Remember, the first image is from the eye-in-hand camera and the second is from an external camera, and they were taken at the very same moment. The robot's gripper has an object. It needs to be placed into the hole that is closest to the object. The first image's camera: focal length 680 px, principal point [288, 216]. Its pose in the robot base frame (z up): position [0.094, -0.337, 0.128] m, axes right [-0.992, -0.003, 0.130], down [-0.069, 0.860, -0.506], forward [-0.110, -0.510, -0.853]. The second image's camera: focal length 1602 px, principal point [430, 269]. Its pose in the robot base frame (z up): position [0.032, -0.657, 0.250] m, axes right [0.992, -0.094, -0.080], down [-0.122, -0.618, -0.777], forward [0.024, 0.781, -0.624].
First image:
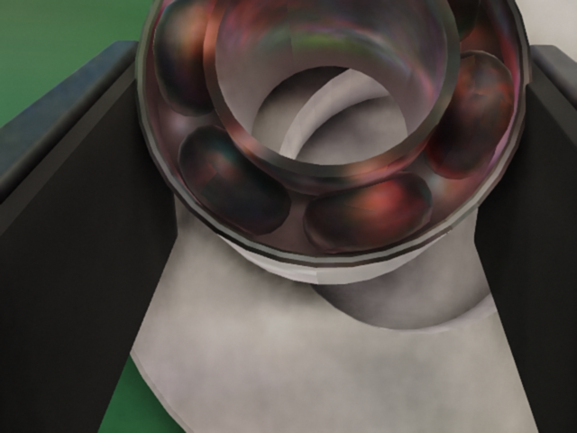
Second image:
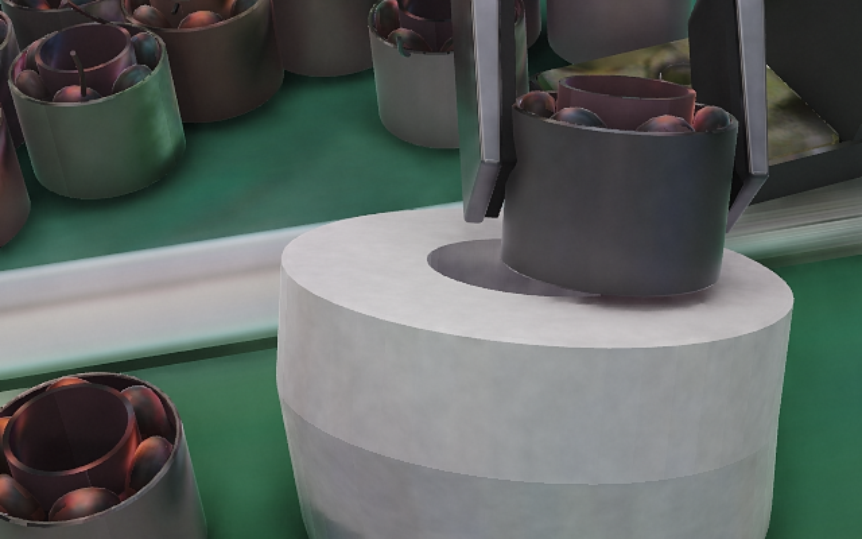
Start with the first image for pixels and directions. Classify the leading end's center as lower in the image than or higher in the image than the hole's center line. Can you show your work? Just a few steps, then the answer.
Leading end at [328, 143], hole at [415, 189]
Gap along the axis ≈ 2.7 mm
Pushed straight in, it lands at [328, 147]
Its miss has a component of 43.4 px toward the top of the picture
Scale that way ≈ 6.04 px/mm
Offset = 43.4 / 6.04 = 7.2 mm
=> Higher

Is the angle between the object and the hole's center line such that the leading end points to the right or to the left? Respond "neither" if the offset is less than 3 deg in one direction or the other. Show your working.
Leading end at [328, 143]
30 mm back along its center line: [329, 75]
If it were straight, that would be at [329, 80]
The difference has a component of 0.9 px to the right
At about 8.62 px/mm, that's 0.9 / 8.62 = 0.1 mm
Its back end leans asin(0.1 / 30) = 0° that way
=> neither

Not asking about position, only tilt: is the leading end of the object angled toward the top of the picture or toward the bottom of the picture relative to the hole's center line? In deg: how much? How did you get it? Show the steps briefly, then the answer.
Leading end at [328, 143]
30 mm back along its center line: [329, 75]
If it were straight, that would be at [329, 80]
The difference has a component of 5.0 px toward the top of the picture
At about 8.29 px/mm, that's 5.0 / 8.29 = 0.6 mm
Its back end leans asin(0.6 / 30) = 1° that way, so its leading end points toward the bottom of the picture
=> Down, 1 deg
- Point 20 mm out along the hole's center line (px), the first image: [434, 162]
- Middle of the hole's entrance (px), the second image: [535, 266]
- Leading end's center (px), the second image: [609, 264]
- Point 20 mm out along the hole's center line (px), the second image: [543, 172]
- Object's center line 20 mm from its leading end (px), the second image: [618, 169]
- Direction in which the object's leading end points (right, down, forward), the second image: [-0.06, 0.96, 0.28]
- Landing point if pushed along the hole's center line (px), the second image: [608, 277]
